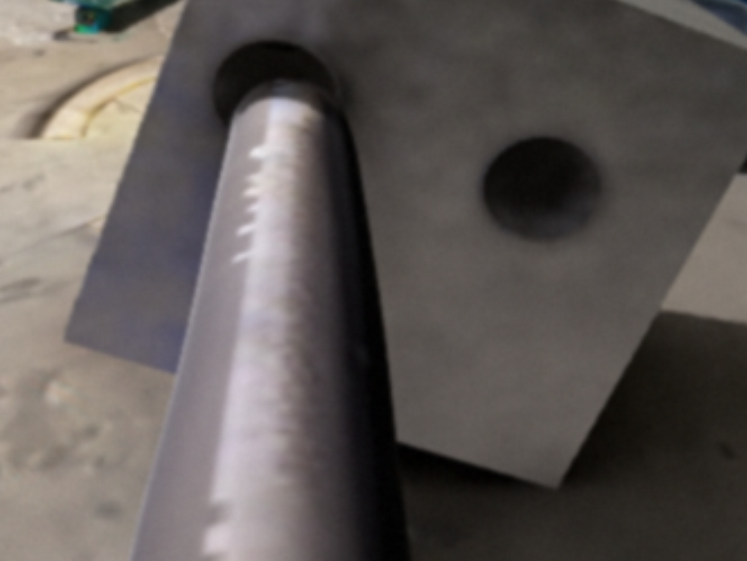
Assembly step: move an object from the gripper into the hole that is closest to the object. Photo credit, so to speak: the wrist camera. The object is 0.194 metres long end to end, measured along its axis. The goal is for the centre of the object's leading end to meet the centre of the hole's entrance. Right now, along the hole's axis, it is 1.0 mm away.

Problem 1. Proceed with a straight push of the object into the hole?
Not yet. Tilt the object's tail end 6° farther from the camera, pivoting on its leading end. Move the object 0.0029 m left and 0.0051 m closer to the camera. Then push it straight in.
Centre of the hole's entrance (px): (274,96)
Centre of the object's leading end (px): (291,131)
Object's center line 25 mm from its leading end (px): (290,215)
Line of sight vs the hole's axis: 26°
